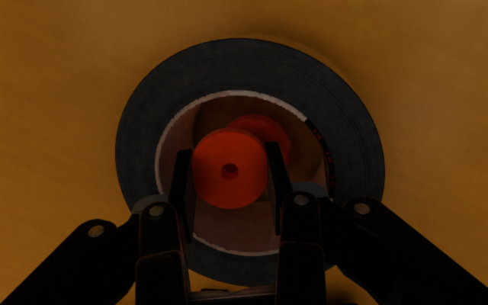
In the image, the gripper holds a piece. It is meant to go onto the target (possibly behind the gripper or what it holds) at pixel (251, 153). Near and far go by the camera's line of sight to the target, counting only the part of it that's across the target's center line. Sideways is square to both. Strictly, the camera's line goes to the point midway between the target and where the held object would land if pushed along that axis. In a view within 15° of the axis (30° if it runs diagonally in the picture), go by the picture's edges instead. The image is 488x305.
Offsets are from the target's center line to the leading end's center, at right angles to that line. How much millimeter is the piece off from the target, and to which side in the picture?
6.9 mm to the left
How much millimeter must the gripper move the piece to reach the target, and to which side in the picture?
6.9 mm to the right
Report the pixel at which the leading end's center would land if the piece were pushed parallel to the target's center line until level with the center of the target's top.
(237, 152)
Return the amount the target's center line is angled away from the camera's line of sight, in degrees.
23.5
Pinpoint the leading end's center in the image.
(230, 164)
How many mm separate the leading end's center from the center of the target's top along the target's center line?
16.4 mm
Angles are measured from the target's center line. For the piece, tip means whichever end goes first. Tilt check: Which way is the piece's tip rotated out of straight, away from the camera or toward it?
The tip is rotated 10.3° away from the camera.
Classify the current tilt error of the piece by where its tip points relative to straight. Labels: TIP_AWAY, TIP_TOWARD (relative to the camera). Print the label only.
TIP_AWAY
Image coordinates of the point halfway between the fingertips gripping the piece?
(229, 161)
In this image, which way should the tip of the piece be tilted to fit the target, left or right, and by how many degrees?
Right, 8.3 degrees
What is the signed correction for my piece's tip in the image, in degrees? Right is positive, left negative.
8.3°
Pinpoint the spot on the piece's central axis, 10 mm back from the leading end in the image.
(230, 171)
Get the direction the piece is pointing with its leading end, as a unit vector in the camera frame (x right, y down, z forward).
[-0.03, -0.27, 0.96]
